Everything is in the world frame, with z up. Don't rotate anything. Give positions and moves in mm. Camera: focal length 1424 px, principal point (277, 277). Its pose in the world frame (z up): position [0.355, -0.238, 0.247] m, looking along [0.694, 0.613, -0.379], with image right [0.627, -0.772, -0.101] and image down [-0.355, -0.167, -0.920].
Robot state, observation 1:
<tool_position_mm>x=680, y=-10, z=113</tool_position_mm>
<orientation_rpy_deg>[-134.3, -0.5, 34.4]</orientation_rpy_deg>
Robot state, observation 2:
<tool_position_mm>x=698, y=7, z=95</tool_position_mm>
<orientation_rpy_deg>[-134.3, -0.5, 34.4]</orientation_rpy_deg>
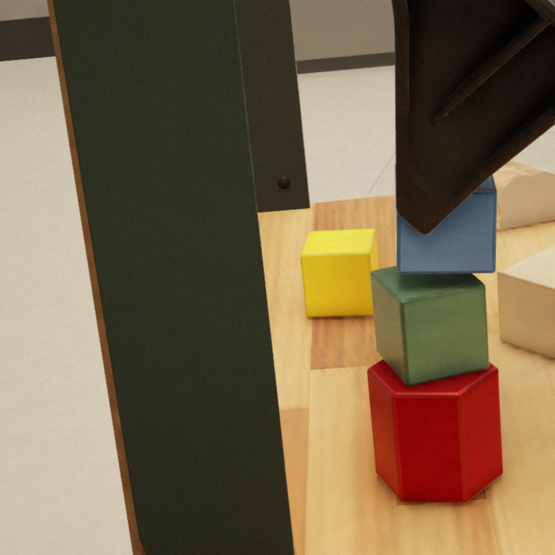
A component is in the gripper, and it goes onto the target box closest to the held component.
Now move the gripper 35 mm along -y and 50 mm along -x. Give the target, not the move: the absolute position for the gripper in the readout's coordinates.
x=648, y=-28, z=95
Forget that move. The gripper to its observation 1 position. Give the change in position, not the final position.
x=-18, y=-17, z=18
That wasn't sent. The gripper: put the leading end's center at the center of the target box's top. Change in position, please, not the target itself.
x=-5, y=4, z=-5
